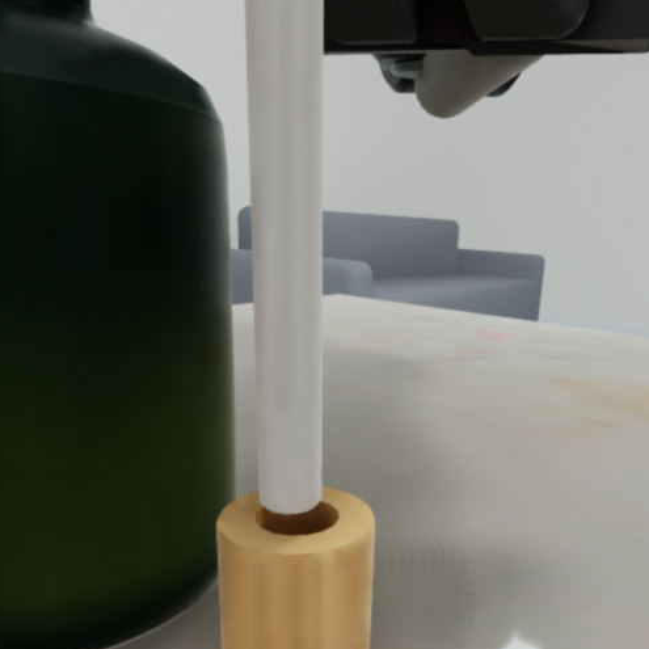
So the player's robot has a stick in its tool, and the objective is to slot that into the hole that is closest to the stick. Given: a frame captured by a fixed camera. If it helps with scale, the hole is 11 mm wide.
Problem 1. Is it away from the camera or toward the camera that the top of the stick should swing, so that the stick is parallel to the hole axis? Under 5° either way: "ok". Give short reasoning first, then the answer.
If it were straight, the stick would be seen about 65° from end-on
It's seen about 65° from end-on
Its top leans 65 - 65 = 0°
Final answer: ok

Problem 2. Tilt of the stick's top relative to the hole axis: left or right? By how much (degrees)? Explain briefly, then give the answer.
Lower end at (290, 502)
50 mm back along its center line: (285, 70)
If it were straight, that would be at (289, 70)
The difference has a component of 4.5 px left
At about 9.71 px/mm, that's 4.5 / 9.71 = 0.5 mm
Its top leans asin(0.5 / 50) = 1° that way, so its lower end points right
Final answer: left, 1°

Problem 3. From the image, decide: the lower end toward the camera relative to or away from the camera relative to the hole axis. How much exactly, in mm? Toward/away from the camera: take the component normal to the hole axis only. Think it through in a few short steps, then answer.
Lower end at (290, 502), hole at (297, 515)
Gap along the axis ≈ 2.7 mm
Pushed straight in, it lands at (290, 521)
Its miss has a component of 5.4 px toward the camera
Scale that way ≈ 3.4 px/mm
Offset = 5.4 / 3.4 = 1.6 mm
Final answer: toward, 1.6 mm

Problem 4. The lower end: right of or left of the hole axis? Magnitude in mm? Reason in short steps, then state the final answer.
Lower end at (290, 502), hole at (297, 515)
Gap along the axis ≈ 2.7 mm
Pushed straight in, it lands at (290, 521)
Its miss has a component of 6.8 px left
Scale that way ≈ 7.68 px/mm
Offset = 6.8 / 7.68 = 0.9 mm
Final answer: left, 0.9 mm
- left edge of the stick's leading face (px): (259, 503)
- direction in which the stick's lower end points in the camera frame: [-0.05, 0.95, 0.31]
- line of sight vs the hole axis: 64°
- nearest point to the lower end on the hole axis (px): (297, 497)
